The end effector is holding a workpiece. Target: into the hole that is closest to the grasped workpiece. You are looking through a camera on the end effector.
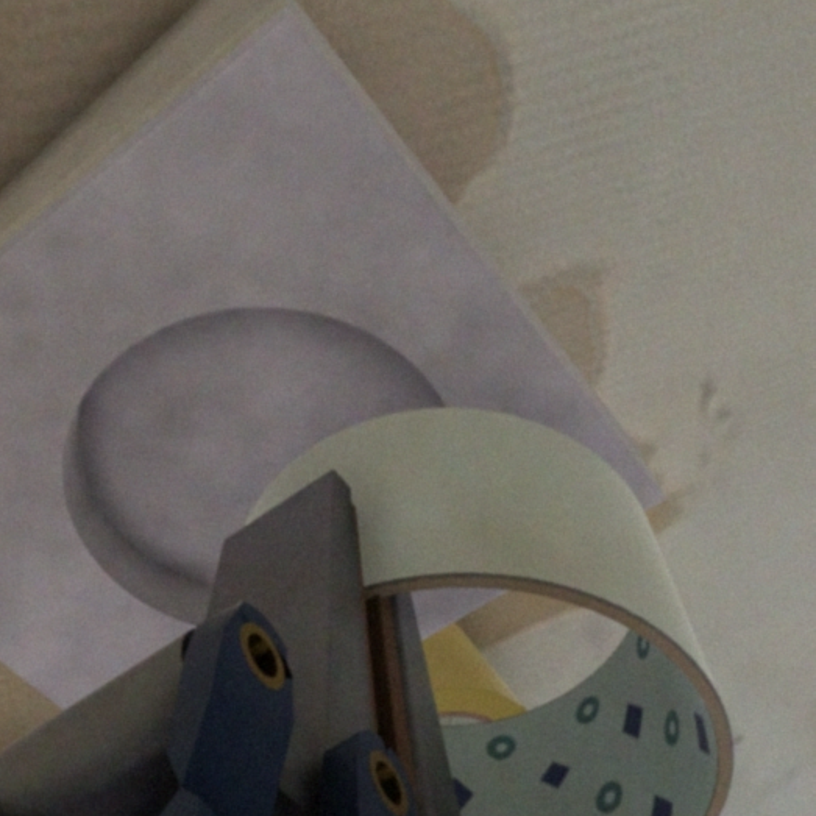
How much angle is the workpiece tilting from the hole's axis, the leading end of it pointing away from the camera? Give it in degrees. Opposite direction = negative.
1

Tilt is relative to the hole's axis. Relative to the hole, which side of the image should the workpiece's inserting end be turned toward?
Left

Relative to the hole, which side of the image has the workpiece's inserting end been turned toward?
Right

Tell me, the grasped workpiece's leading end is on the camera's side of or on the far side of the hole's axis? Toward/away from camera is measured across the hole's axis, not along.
Far side

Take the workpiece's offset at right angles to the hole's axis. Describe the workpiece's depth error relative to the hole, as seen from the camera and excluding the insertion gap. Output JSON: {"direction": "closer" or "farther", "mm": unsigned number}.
{"direction": "farther", "mm": 6.8}

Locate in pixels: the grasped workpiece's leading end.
(442, 585)

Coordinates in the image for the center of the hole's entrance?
(263, 486)

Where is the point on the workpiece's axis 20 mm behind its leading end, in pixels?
(449, 662)

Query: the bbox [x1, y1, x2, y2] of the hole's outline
[62, 307, 462, 635]

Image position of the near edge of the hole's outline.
(242, 306)

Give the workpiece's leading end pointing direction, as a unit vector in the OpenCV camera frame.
[0.06, -0.44, 0.89]

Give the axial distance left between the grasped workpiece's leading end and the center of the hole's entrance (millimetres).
26.8

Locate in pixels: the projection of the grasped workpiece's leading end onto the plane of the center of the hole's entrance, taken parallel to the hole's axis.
(426, 501)
